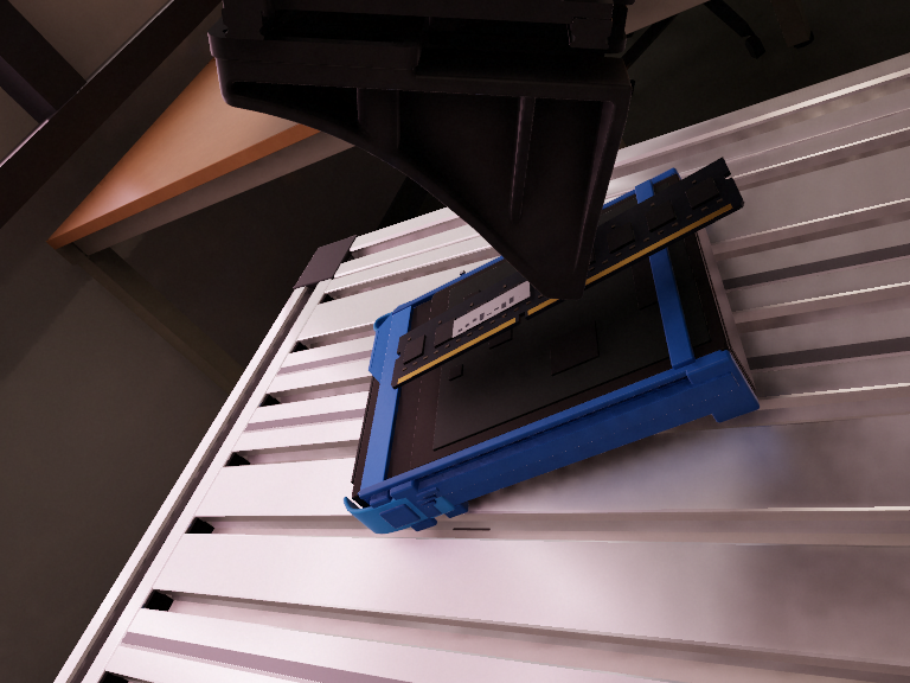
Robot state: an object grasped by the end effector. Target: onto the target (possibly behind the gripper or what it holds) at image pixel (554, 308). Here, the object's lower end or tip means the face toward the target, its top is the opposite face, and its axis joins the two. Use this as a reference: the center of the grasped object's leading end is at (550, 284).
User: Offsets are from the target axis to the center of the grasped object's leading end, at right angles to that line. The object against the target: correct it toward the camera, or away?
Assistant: away

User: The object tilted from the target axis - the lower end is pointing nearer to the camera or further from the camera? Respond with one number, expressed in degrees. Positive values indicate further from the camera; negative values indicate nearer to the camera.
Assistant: -3

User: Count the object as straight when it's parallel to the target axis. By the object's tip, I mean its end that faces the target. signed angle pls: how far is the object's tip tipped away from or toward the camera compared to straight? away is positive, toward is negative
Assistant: -3°

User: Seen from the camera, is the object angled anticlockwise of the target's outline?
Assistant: Yes

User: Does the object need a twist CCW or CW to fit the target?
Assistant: It needs a 2° twist CW.

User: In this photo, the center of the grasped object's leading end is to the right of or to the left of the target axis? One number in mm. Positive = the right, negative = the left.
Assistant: 4

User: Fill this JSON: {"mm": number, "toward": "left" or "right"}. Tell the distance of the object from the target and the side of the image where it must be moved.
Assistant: {"mm": 4, "toward": "left"}

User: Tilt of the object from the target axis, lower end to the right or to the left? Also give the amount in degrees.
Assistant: 1° right
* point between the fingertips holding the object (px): (559, 272)
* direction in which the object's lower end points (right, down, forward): [0.59, 0.65, 0.48]
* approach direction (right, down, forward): [0.56, 0.64, 0.53]
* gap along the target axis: 19 mm
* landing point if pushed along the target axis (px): (577, 321)
